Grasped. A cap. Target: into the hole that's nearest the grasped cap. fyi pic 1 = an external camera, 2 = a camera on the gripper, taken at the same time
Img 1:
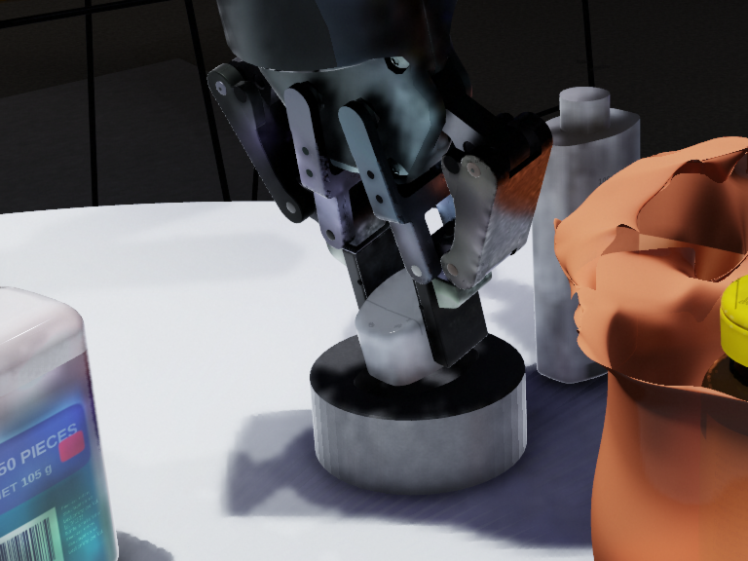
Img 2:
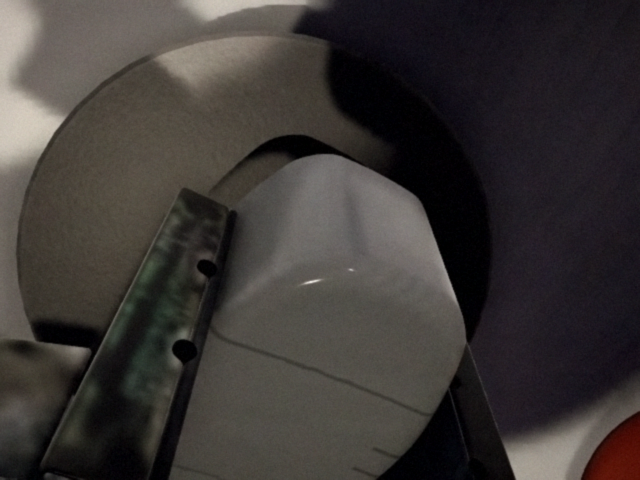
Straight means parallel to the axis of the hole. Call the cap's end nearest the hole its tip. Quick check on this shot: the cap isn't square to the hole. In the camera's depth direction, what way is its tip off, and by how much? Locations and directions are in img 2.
Toward the camera, 15°

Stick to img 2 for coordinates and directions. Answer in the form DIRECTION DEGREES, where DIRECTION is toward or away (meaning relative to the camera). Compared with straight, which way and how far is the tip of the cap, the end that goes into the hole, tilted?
toward 15

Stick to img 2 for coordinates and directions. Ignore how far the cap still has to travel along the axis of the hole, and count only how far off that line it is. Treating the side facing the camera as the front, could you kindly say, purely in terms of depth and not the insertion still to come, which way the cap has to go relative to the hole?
Toward the back

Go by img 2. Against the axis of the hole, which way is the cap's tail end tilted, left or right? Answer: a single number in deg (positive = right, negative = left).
-6

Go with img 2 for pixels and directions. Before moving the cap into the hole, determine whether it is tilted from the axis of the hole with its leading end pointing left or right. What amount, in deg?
right, 6°

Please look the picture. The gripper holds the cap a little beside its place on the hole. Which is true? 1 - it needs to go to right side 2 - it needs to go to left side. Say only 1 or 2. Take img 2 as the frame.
2

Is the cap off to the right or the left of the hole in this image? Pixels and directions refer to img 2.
The right
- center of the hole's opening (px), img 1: (416, 368)
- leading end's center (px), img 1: (425, 343)
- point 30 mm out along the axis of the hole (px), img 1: (412, 290)
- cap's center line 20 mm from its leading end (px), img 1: (414, 298)
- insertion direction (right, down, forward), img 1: [0.06, 0.92, 0.40]
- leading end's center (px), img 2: (289, 298)
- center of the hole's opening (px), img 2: (267, 284)
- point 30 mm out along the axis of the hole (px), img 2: (271, 396)
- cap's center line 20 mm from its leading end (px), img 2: (284, 414)
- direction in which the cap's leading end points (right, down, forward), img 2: [-0.02, -0.55, 0.83]
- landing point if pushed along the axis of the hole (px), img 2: (286, 274)
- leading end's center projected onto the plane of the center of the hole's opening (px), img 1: (426, 366)

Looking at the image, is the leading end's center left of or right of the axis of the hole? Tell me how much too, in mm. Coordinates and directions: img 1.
right, 3.5 mm

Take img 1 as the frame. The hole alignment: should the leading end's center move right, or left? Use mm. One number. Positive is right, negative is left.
-3.5

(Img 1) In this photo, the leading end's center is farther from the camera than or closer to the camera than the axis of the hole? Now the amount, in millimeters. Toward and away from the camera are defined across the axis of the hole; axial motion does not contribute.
farther, 0.7 mm

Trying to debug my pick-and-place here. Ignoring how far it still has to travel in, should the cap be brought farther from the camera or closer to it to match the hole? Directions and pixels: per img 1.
Closer

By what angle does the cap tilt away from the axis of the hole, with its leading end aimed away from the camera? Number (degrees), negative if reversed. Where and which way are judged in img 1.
13
